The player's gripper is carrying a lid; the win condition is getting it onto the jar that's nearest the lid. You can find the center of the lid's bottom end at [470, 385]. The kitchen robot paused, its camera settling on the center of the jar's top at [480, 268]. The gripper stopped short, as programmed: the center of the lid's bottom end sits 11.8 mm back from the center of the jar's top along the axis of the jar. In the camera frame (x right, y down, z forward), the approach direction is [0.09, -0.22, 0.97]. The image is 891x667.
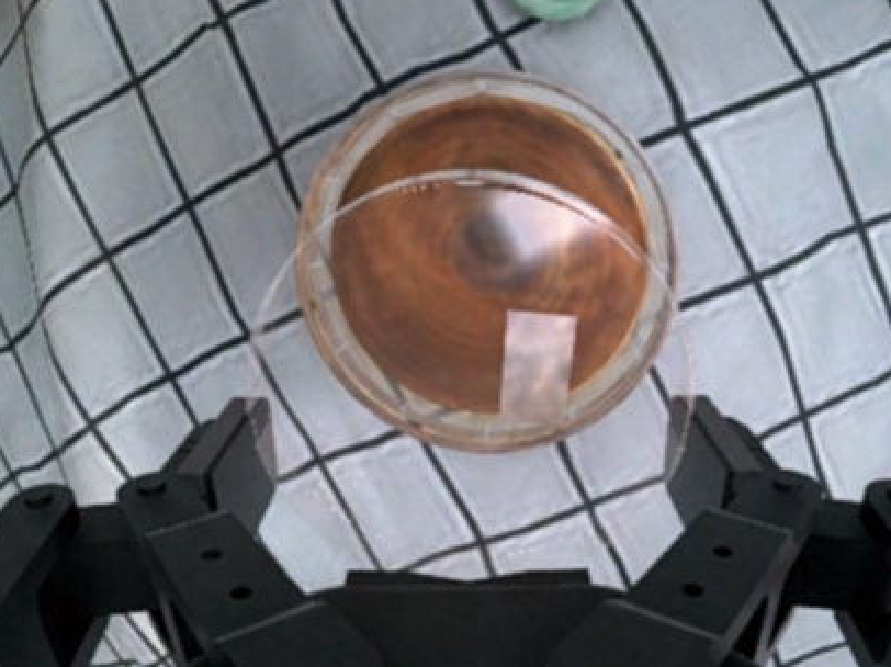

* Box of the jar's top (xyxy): [294, 68, 681, 454]
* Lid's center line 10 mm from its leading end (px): [469, 407]
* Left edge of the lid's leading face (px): [262, 389]
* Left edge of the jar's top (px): [292, 267]
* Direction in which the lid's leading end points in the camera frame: [-0.05, -0.33, 0.94]
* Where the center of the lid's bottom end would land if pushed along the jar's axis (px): [478, 369]
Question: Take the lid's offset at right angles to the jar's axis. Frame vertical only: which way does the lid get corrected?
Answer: Toward the top
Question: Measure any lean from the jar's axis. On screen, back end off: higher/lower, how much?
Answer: Lower, 6.5°
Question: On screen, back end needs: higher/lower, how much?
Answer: Higher, 6.5°
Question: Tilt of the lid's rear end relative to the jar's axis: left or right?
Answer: Right
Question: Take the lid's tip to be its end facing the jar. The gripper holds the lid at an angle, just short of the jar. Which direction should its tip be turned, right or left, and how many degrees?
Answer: Right, 8.0 degrees
